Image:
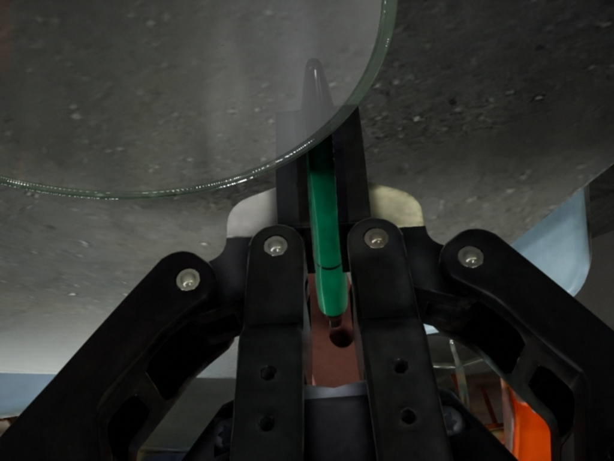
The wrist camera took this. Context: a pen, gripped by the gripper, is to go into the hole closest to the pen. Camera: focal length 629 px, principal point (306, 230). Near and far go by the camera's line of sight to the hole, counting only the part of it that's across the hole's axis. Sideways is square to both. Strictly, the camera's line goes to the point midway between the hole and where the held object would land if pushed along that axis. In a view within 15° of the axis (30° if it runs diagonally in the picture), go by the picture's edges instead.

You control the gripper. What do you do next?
Swing the pen's rear end 12.2° to the right, pivoting on its leading end. Shift the pen 5 mm to the right and 3 mm nearer to the camera. Then slide it straight in.
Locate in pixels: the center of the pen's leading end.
(334, 321)
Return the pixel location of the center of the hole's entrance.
(341, 335)
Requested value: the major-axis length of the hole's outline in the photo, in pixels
25 px
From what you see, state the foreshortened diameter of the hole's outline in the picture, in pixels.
24 px
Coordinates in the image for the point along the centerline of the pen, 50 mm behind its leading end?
(329, 261)
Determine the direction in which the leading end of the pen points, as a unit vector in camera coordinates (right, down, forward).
[0.07, 0.55, 0.83]
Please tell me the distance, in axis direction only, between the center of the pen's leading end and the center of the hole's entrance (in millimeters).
3 mm
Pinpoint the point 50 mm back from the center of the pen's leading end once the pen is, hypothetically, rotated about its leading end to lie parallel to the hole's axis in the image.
(357, 273)
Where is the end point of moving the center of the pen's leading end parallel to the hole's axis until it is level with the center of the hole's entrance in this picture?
(333, 324)
